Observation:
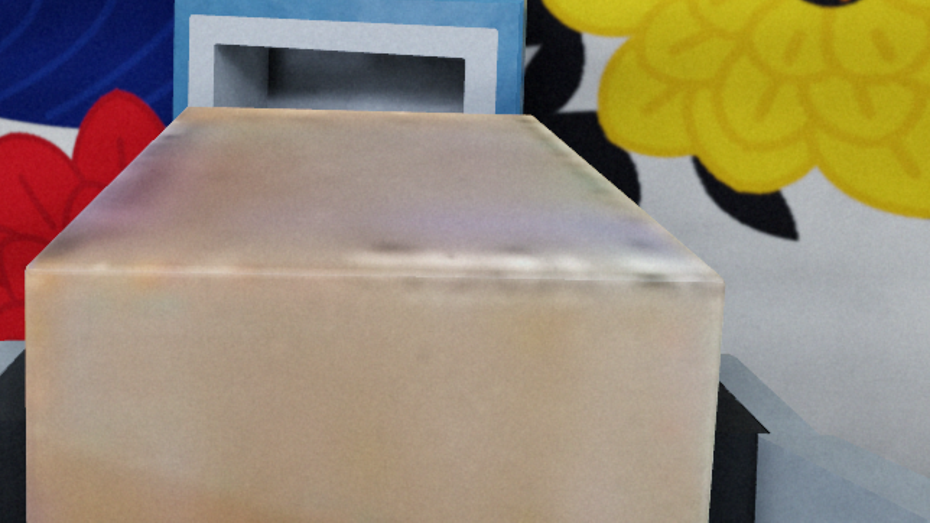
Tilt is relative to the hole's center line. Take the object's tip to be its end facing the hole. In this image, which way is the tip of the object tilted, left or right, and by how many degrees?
Left, 16 degrees
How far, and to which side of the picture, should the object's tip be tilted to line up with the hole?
16° to the right
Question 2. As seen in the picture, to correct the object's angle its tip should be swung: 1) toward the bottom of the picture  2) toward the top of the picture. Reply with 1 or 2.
1
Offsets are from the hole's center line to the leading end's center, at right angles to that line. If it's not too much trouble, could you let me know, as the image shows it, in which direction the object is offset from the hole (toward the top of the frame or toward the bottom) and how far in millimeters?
Toward the bottom of the frame, 5.5 mm
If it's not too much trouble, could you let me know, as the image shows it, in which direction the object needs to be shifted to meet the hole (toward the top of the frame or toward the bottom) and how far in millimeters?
Toward the top of the frame, 5.5 mm
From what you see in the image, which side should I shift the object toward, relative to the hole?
The left
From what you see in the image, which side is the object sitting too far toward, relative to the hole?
The right
